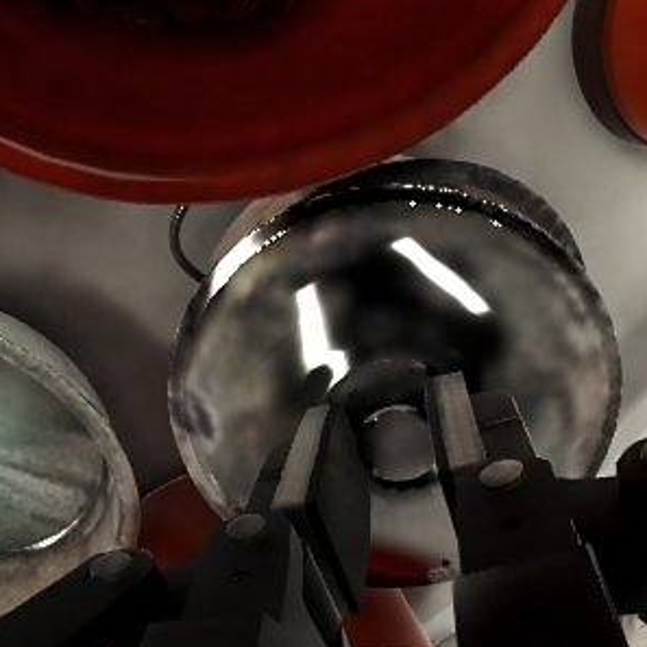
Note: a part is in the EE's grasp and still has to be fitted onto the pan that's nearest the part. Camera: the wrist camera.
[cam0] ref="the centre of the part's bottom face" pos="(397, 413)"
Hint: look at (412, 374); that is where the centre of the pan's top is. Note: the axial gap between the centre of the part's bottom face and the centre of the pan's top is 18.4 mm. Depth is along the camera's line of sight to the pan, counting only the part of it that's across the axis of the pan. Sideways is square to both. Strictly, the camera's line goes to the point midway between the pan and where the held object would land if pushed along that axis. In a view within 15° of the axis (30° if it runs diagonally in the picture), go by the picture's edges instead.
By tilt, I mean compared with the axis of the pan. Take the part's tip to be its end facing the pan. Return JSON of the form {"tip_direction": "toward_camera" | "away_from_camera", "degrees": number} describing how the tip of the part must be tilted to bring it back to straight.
{"tip_direction": "toward_camera", "degrees": 16}

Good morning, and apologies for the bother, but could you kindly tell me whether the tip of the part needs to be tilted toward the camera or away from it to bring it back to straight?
Toward
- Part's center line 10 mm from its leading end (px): (399, 438)
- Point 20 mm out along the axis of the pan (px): (450, 419)

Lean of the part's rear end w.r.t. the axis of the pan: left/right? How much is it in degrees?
Left, 13°

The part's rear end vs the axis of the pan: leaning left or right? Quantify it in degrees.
Left, 13°
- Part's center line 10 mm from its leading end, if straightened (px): (417, 440)
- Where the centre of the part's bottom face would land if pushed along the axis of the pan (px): (366, 371)

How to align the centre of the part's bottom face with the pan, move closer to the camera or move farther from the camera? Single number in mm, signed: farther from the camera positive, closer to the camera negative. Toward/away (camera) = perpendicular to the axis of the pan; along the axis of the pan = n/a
8.5

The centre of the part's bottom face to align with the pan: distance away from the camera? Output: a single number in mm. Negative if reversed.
8.5
